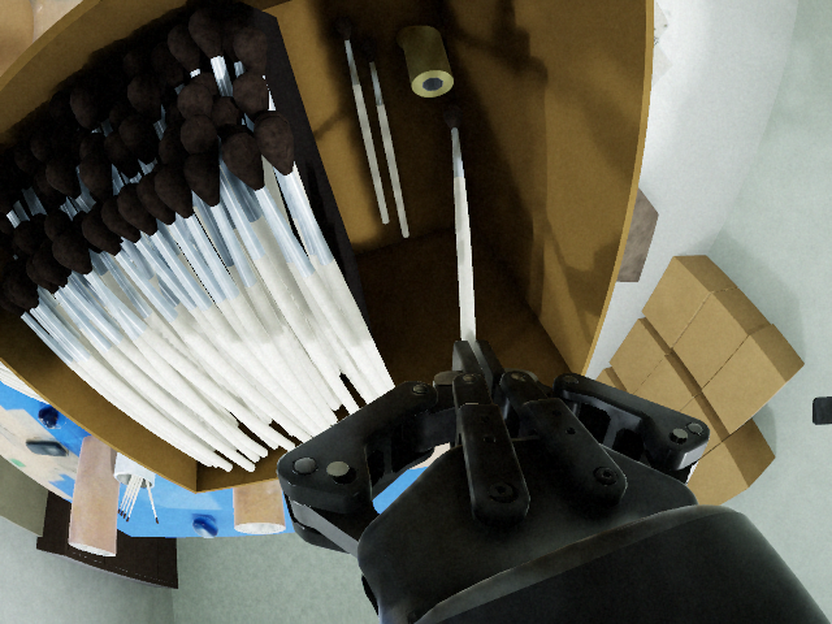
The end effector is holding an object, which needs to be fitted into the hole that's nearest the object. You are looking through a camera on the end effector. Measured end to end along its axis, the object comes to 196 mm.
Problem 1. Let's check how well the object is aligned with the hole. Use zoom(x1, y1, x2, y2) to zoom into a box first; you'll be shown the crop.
zoom(360, 50, 500, 190)
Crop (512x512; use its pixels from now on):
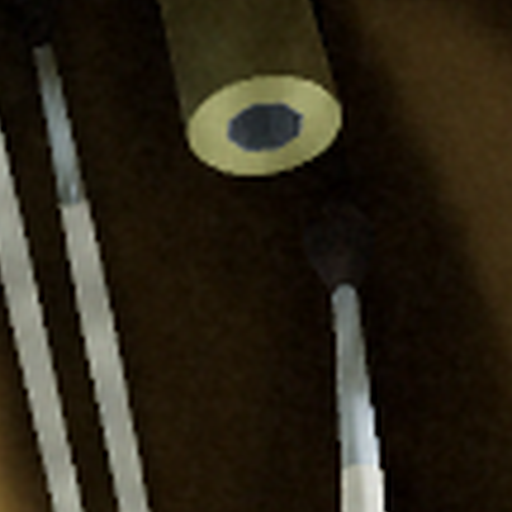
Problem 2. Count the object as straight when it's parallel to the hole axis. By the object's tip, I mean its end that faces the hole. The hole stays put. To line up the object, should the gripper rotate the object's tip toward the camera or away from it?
Rotate the tip 8.3° toward the camera.
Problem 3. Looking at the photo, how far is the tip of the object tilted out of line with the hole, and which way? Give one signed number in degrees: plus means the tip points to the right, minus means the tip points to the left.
5.9°
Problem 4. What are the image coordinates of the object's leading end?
(337, 212)
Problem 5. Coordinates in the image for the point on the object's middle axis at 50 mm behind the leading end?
(357, 433)
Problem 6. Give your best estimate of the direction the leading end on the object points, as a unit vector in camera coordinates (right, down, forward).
[-0.01, -0.97, 0.22]
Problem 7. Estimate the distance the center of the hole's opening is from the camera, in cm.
25.8 cm
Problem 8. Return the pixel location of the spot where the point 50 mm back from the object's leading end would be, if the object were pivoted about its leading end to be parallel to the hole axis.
(393, 451)
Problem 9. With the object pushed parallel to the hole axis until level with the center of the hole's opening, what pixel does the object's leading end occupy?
(312, 118)
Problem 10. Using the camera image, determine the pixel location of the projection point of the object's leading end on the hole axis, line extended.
(287, 222)
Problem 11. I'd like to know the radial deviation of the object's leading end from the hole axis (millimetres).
8.9 mm
